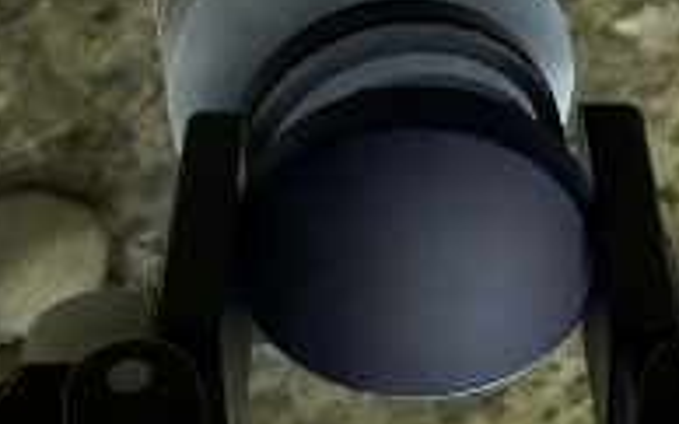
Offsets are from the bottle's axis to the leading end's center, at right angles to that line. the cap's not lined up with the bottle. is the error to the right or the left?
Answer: to the left

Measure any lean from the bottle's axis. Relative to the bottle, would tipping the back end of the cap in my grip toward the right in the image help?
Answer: Yes

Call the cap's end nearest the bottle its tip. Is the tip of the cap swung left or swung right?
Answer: It's swung right.

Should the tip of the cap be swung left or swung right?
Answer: It should be swung left.
